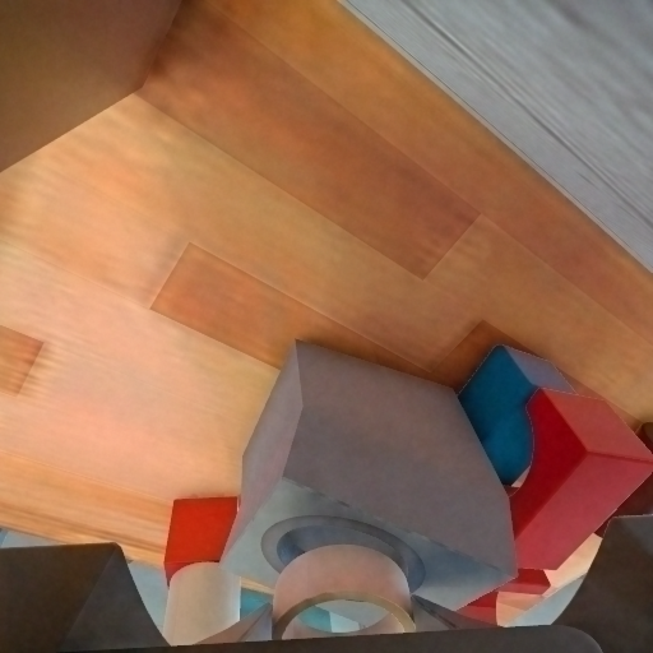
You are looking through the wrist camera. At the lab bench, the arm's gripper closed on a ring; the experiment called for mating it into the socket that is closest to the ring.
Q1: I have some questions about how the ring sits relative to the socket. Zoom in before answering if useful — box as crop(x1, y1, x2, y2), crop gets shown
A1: crop(250, 403, 500, 653)
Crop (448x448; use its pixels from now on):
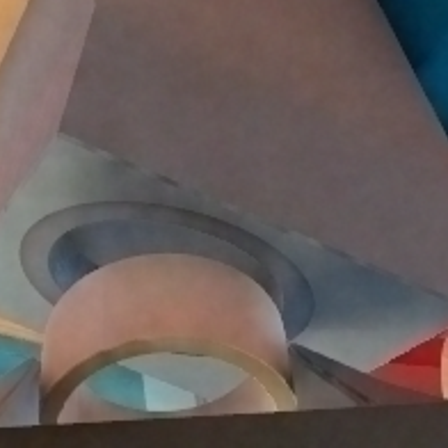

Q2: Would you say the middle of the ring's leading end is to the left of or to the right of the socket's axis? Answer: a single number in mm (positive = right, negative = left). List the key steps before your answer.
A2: Leading end at (164,342), socket at (163,285)
Gap along the axis ≈ 9.5 mm
Pushed straight in, it lands at (172,285)
Its miss has a component of 9.5 px right
Scale that way ≈ 5.78 px/mm
Offset = 9.5 / 5.78 = 1.6 mm
So: 1.6

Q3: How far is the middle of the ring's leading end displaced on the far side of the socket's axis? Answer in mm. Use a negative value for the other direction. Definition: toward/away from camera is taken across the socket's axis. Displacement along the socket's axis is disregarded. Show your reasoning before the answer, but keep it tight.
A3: Leading end at (164,342), socket at (163,285)
Gap along the axis ≈ 9.5 mm
Pushed straight in, it lands at (172,285)
Its miss has a component of 2.3 px to the near side
Scale that way ≈ 2.76 px/mm
Offset = 2.3 / 2.76 = 0.8 mm
So: -0.8

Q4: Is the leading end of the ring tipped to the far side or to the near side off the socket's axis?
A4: Far side

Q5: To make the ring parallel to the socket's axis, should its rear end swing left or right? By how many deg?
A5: 10° left

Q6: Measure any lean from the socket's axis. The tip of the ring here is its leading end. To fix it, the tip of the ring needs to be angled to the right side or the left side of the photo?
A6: It needs to be angled to the right side.
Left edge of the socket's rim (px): (47,261)
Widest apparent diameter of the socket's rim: 240 px
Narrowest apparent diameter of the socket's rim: 115 px
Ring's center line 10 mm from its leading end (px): (166,399)
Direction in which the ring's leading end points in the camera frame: [-0.02, -0.38, 0.92]
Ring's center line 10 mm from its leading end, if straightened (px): (153,408)
